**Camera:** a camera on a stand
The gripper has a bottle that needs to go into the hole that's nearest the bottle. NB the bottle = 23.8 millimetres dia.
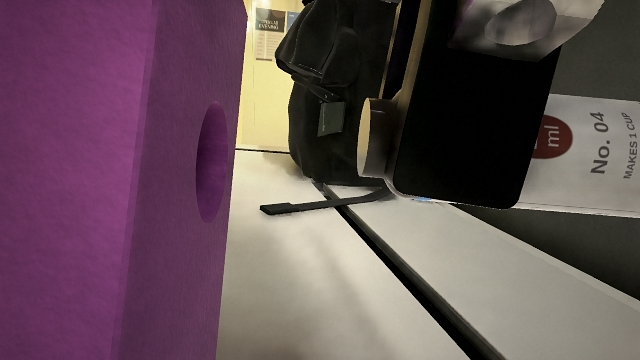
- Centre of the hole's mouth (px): (214,163)
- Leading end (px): (363,137)
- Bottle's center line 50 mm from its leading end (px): (599,157)
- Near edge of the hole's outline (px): (195,165)

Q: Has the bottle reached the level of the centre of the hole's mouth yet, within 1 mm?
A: No
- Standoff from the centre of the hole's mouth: 32.8 mm
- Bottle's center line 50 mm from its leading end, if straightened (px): (598,156)
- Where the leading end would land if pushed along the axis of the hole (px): (202,124)

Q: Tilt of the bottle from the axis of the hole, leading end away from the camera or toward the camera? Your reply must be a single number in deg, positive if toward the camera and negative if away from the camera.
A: -1

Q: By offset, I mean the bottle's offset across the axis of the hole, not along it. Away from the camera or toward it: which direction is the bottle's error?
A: Toward the camera.

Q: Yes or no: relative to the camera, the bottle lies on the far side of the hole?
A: No
